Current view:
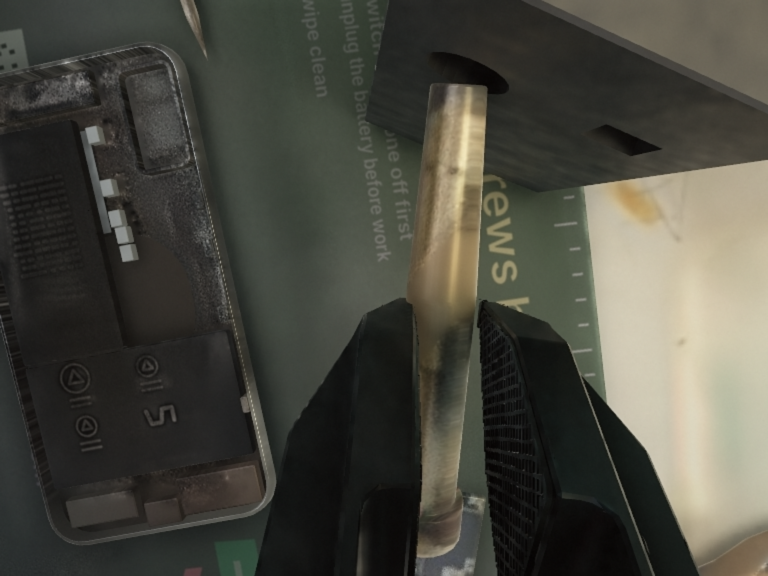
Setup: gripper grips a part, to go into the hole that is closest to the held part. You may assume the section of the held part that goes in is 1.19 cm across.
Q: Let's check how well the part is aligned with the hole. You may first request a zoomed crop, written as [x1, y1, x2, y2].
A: [260, 0, 680, 420]
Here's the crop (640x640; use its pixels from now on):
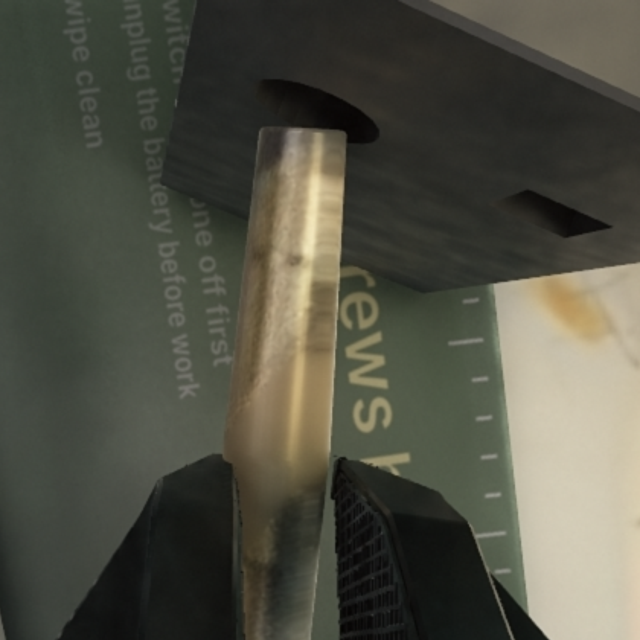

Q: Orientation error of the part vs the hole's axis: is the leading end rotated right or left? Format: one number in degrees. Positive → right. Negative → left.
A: -18

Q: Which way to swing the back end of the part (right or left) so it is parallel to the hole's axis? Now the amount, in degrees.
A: 18° left

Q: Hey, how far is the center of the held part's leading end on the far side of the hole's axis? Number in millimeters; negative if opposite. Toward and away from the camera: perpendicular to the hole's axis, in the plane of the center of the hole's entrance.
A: -0.1

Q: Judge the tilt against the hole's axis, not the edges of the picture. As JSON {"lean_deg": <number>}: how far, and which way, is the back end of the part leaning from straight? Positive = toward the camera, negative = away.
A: {"lean_deg": -15}

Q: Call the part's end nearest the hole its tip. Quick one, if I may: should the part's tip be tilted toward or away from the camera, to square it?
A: Away

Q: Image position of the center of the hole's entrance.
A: [315, 113]

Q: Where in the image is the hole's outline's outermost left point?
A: [252, 87]

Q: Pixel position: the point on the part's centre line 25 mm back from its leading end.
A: [283, 362]

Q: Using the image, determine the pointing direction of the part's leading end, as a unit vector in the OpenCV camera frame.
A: [0.05, -0.95, -0.32]

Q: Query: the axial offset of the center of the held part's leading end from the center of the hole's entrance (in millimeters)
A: 2.0

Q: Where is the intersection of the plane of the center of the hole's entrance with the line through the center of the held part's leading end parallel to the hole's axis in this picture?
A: [310, 110]

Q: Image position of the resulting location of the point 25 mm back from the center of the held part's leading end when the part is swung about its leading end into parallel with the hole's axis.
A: [214, 353]

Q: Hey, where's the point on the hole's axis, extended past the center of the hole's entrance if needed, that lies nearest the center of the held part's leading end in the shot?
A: [308, 131]

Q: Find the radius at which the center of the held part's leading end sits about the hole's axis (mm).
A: 0.6
